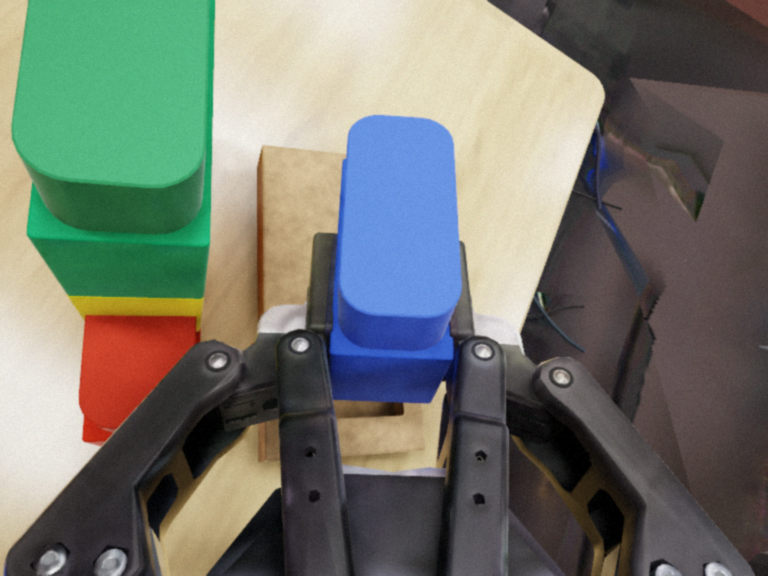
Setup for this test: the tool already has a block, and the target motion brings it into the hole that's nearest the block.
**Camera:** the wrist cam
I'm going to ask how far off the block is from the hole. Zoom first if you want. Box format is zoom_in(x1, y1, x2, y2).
zoom_in(220, 160, 580, 520)
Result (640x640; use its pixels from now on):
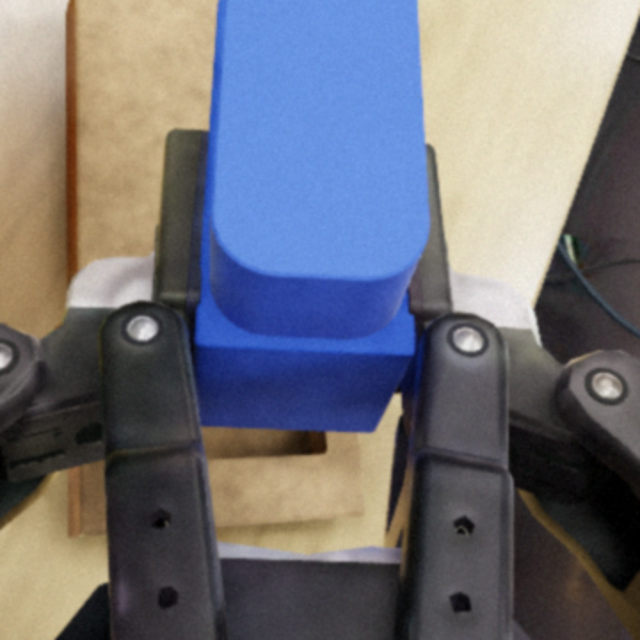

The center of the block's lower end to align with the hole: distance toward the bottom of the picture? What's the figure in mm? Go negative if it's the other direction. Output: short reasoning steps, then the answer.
Leading end at (290, 266), hole at (243, 303)
Gap along the axis ≈ 29.8 mm
Pushed straight in, it lands at (246, 301)
Its miss has a component of 1.6 px toward the top of the picture
Scale that way ≈ 4.53 px/mm
Offset = 1.6 / 4.53 = 0.4 mm
So: 0.4

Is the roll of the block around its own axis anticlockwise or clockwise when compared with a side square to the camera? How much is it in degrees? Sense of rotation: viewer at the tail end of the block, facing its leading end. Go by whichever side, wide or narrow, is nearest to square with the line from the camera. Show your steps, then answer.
Across its leading end, its midline runs from (206, 262) to (372, 270)
Square to the camera, that would run from (208, 252) to (372, 280)
So it's rolled about 8° anticlockwise
So: 8° anticlockwise

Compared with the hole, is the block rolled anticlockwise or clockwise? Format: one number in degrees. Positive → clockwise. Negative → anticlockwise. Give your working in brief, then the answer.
Across its leading end, its midline runs from (206, 262) to (372, 270)
Matched to the hole, that would run from (206, 271) to (371, 260)
So it's rolled about 7° clockwise
So: 7

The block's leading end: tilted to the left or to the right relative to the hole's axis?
Right

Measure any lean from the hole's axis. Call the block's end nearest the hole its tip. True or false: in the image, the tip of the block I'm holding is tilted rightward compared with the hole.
True

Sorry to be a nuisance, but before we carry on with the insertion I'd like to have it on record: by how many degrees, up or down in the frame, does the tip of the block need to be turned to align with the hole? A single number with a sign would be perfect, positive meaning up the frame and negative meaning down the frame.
+10°
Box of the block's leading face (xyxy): [196, 122, 376, 433]
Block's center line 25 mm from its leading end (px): (301, 200)
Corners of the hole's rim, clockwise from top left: (163, 157), (305, 165), (327, 454), (173, 461)
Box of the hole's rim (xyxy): [163, 157, 327, 461]
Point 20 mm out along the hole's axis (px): (272, 280)
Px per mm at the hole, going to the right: 4.5
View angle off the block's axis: 26°
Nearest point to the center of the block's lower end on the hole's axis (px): (287, 267)
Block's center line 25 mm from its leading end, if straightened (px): (338, 227)
